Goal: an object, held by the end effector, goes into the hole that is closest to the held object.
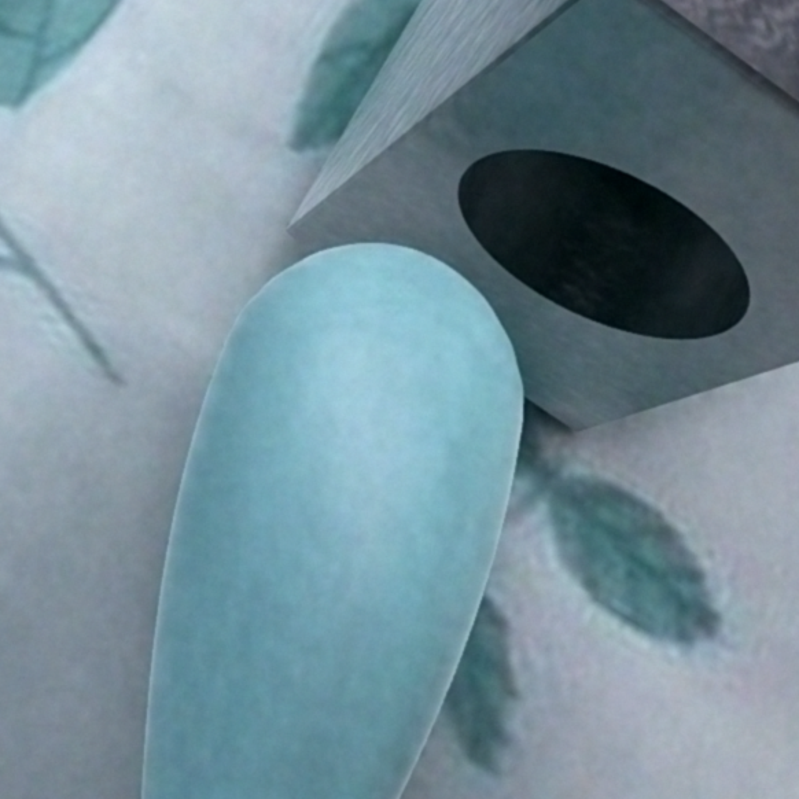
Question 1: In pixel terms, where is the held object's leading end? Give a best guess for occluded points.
(407, 258)

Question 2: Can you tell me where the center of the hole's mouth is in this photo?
(598, 248)

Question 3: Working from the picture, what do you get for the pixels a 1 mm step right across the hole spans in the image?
9.5

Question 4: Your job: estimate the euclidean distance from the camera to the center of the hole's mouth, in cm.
16.0 cm

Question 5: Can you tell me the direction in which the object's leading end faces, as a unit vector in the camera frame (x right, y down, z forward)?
[0.27, -0.84, 0.47]

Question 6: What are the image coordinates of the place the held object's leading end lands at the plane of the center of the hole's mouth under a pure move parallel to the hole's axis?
(442, 191)

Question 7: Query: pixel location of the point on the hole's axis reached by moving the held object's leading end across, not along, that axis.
(566, 320)

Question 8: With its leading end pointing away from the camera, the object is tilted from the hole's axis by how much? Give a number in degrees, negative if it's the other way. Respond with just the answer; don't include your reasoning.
-4

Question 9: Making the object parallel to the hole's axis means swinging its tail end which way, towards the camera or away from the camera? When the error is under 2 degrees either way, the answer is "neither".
Towards

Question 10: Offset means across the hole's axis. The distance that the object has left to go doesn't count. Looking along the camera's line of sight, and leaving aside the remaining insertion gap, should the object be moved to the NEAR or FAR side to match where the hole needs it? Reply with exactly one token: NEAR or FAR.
NEAR

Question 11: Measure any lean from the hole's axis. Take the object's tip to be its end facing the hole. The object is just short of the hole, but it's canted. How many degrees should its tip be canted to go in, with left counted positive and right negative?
-11°

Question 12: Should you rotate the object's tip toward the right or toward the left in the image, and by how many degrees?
Toward the right, 11°

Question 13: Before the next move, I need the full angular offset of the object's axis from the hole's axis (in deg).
12 degrees
